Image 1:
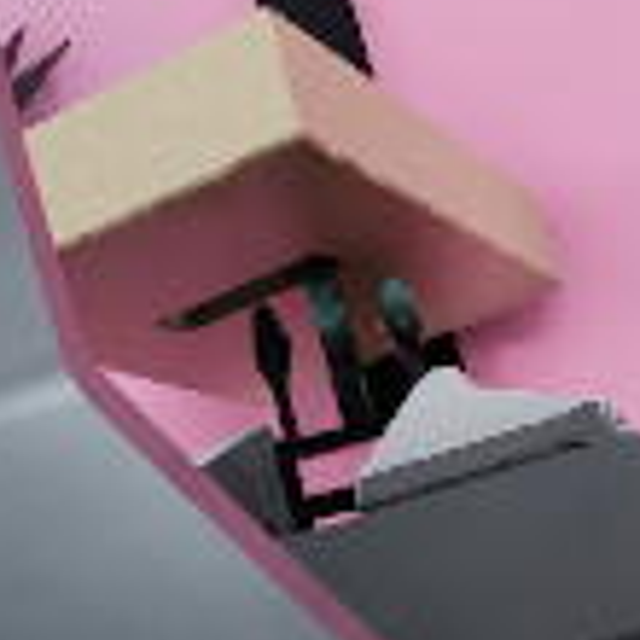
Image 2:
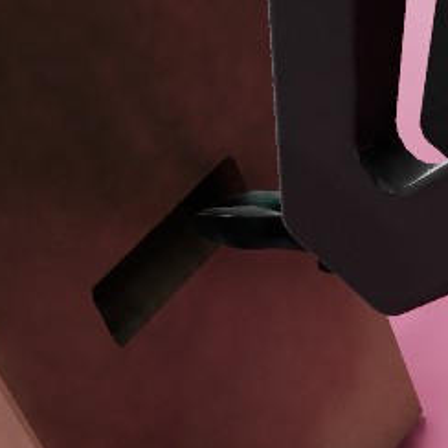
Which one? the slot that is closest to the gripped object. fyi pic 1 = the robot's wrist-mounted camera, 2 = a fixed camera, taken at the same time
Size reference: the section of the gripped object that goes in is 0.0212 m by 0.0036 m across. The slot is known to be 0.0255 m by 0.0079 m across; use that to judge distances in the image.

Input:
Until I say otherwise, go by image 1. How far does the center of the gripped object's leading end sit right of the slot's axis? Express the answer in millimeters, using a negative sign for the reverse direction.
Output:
9.5
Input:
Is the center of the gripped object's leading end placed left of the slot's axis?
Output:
no
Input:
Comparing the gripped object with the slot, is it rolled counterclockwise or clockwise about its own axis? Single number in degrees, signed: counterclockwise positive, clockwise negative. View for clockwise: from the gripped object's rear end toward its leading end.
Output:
-24
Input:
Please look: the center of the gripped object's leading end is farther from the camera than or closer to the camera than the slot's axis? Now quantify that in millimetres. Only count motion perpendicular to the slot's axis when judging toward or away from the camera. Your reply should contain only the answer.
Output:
closer, 2.7 mm
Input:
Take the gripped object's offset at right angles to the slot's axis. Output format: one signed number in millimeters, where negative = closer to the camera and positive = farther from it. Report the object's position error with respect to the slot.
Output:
-2.7
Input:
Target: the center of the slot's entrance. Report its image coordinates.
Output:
(248, 294)
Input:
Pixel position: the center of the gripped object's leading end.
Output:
(319, 273)
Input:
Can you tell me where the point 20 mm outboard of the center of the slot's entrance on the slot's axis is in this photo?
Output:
(286, 442)
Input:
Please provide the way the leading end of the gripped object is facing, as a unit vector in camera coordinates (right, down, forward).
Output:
[-0.26, -0.88, 0.39]
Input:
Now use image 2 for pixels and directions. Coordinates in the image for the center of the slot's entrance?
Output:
(177, 248)
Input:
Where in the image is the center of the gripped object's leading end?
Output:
(238, 207)
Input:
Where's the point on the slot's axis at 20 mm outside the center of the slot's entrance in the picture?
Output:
(324, 262)
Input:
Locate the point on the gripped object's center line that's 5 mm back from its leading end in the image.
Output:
(271, 210)
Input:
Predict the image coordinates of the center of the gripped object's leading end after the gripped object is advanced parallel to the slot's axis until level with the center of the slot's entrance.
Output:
(233, 207)
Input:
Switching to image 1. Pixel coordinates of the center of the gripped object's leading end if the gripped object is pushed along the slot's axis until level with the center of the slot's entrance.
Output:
(318, 268)
